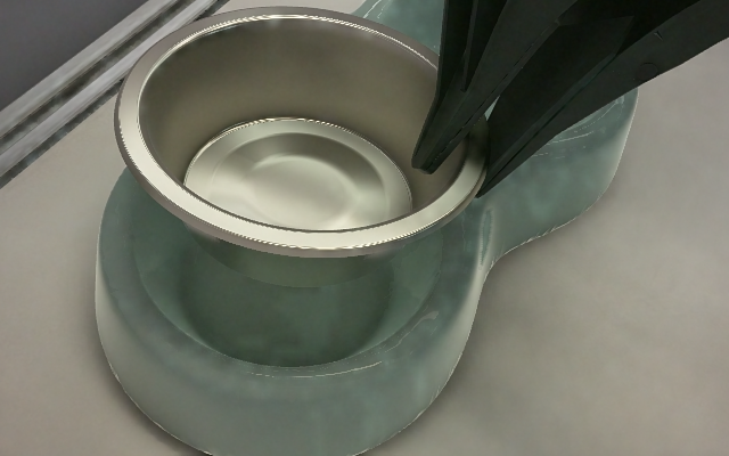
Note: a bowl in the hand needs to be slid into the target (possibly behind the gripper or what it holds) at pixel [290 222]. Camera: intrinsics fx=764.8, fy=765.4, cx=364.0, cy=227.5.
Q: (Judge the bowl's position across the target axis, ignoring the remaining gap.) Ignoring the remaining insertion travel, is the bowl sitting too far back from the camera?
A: Yes.

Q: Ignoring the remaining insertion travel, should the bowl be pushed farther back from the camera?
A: No.

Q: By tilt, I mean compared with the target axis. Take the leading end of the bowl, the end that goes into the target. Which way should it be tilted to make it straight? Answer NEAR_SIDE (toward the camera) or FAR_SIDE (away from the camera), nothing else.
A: FAR_SIDE

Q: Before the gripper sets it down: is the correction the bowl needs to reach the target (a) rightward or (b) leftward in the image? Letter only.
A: b
